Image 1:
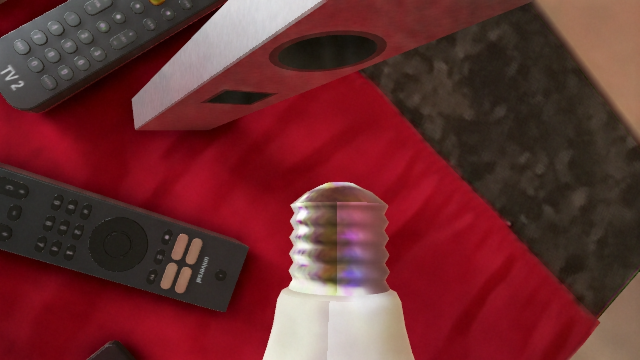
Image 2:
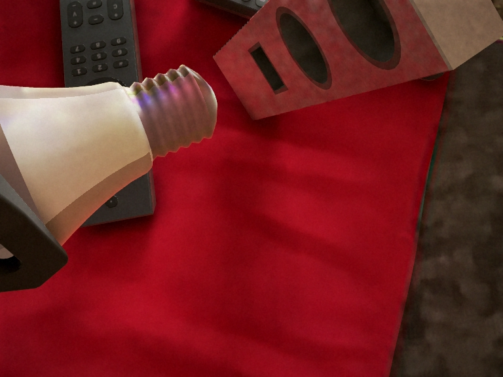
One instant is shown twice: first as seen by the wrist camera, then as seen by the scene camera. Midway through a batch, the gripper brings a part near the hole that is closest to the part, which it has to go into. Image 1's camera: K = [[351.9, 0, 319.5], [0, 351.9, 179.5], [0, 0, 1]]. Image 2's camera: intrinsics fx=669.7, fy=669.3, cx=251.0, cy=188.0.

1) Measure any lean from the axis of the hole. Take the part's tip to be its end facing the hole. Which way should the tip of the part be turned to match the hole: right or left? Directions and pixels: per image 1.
Left
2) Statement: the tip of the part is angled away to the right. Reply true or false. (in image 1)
true
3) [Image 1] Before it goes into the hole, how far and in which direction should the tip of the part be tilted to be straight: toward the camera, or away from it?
11° toward the camera
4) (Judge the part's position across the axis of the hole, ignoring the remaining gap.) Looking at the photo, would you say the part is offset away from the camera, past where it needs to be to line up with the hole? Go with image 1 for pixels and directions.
No
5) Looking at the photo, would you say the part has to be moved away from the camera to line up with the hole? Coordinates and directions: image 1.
Yes
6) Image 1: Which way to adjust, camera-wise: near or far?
Far.
